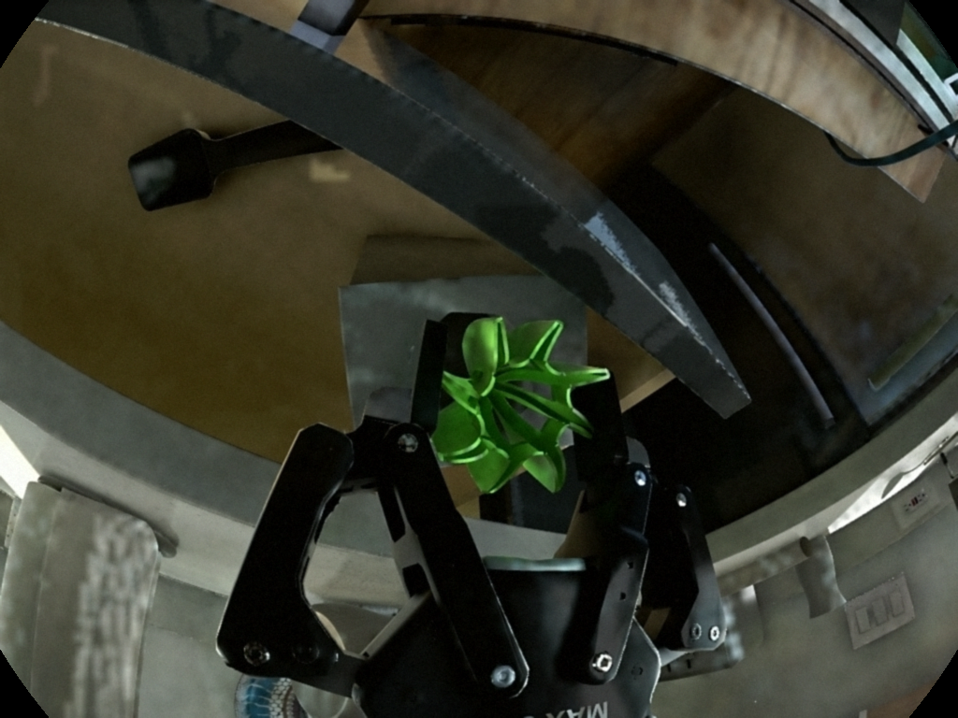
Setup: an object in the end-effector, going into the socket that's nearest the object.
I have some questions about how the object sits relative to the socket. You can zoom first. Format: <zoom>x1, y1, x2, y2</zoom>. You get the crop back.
<zoom>330, 270, 550, 490</zoom>
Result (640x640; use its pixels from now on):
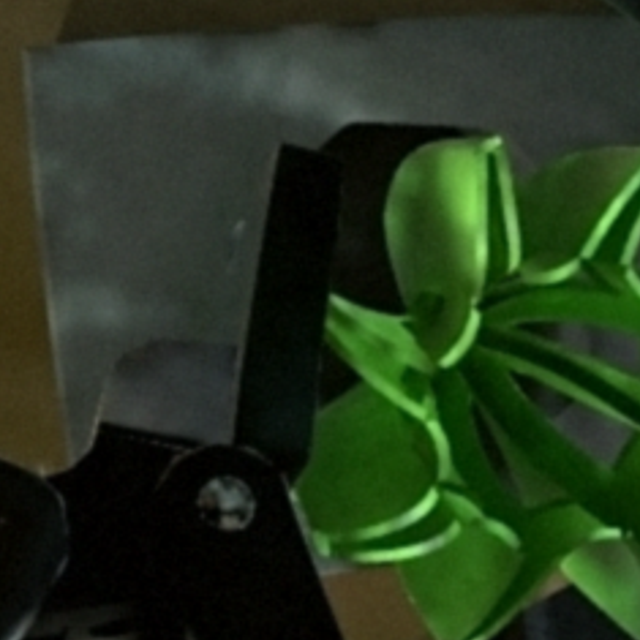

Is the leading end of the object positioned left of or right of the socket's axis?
right

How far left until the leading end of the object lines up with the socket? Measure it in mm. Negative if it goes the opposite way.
2.0

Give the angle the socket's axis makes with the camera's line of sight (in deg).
18

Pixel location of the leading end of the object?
(438, 332)

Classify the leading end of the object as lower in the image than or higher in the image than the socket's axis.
lower

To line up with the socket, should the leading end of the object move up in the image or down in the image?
up

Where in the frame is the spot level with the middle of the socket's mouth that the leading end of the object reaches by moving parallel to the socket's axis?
(430, 324)

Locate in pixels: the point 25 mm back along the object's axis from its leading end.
(499, 368)

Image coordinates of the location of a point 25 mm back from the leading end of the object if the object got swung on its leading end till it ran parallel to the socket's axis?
(489, 377)

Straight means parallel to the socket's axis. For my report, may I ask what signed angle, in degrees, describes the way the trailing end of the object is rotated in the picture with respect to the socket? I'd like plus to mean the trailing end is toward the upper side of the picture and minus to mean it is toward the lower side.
+2°

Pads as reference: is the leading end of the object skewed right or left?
left

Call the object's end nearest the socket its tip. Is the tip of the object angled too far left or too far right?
Too far left

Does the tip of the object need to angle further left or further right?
Further right

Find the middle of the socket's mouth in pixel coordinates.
(416, 315)
